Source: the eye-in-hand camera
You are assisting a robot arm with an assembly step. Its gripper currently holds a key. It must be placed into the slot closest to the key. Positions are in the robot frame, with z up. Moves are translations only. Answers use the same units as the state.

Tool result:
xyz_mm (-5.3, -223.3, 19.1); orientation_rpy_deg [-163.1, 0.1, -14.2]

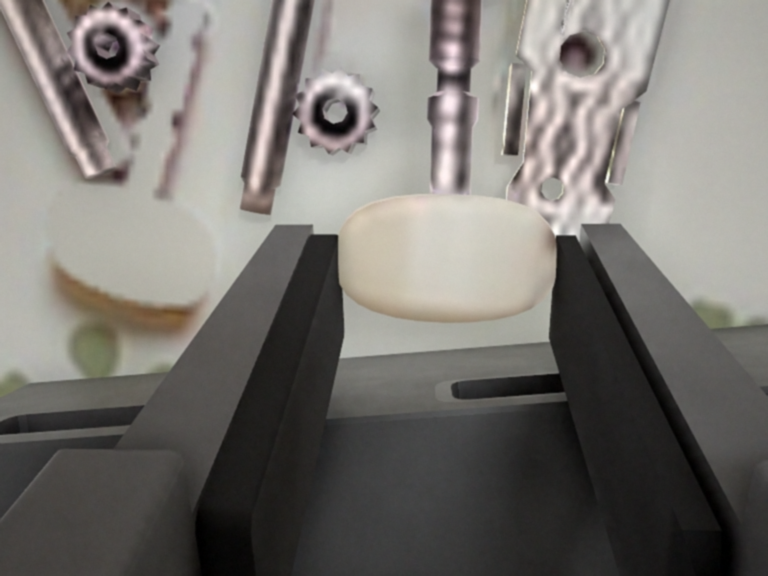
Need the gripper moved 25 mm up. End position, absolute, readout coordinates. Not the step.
(-5.3, -223.3, 44.1)
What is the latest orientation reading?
[-163.1, 0.1, -14.2]
